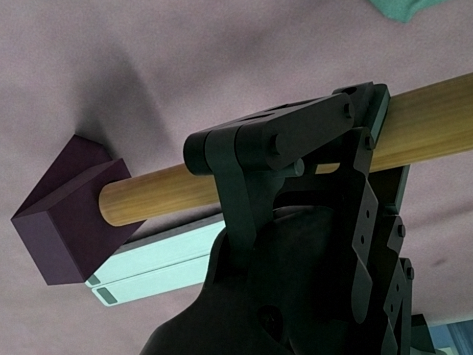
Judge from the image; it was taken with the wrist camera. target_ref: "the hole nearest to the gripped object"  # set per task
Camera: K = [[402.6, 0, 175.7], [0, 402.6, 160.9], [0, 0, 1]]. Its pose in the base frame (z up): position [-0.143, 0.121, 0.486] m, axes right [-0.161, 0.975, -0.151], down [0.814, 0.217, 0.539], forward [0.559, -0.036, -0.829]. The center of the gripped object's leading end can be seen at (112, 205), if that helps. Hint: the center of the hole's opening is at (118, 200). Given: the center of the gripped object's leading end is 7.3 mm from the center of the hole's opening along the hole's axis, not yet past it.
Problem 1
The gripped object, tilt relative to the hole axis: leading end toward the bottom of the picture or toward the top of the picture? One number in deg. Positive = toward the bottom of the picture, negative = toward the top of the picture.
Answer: 1
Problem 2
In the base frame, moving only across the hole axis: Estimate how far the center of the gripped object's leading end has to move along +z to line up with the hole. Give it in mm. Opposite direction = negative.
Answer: -12.3
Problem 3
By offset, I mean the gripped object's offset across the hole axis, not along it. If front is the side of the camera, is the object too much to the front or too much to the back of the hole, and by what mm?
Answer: Too much to the front, 13.8 mm.
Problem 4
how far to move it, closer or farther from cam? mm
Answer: farther, 13.8 mm
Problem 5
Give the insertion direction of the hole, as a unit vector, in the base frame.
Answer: [0.62, -0.75, -0.22]
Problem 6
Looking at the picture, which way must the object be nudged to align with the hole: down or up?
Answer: Up
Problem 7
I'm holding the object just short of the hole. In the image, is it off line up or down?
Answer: down
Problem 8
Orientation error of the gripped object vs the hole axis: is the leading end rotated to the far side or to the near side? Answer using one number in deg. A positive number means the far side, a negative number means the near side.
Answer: -4
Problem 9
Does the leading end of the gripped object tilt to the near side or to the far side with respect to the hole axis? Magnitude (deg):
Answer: Near side, 4 degrees
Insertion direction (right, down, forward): [-0.80, 0.22, 0.56]
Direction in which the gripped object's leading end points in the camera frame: [-0.83, 0.25, 0.50]
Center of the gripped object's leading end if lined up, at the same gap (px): (126, 198)
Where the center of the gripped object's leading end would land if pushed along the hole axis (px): (104, 207)
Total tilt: 4 degrees
